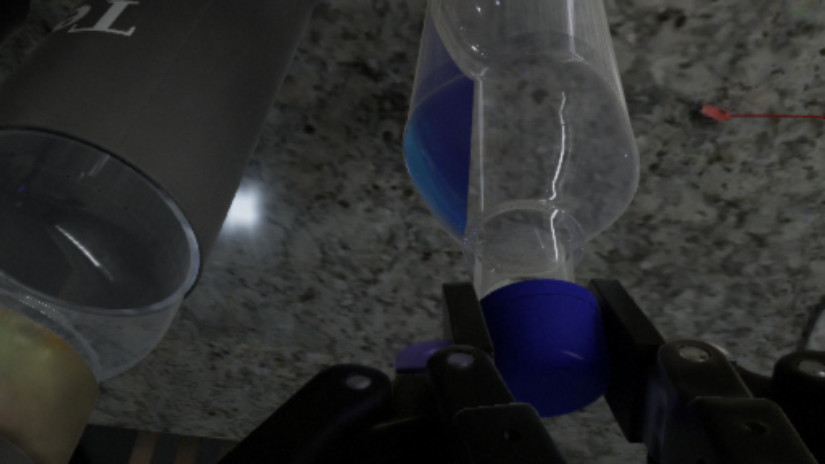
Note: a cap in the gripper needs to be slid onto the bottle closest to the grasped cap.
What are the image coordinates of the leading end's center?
(533,315)

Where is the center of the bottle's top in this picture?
(524,306)

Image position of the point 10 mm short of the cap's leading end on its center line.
(539,353)

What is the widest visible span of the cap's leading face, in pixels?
130

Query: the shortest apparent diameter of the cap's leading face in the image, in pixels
69

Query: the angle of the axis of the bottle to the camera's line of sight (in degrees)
50

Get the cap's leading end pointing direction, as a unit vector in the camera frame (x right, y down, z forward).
[-0.03, -0.77, 0.64]

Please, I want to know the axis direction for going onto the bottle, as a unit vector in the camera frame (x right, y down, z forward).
[0.09, -0.69, 0.72]

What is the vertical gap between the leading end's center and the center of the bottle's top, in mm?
7.2

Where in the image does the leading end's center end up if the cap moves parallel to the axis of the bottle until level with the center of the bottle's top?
(532,292)

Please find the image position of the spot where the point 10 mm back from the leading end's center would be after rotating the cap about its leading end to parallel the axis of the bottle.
(534,350)

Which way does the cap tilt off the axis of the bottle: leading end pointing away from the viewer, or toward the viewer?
toward

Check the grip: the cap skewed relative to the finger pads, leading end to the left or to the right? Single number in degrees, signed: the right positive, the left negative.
0

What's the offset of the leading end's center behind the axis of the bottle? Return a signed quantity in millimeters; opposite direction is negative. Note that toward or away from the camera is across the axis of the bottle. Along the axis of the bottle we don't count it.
-5.3

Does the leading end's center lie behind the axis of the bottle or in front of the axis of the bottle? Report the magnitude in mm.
5.3 mm in front

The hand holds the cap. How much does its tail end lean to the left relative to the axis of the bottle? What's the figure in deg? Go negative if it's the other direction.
-6

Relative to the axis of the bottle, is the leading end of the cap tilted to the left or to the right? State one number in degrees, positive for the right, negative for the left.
-6
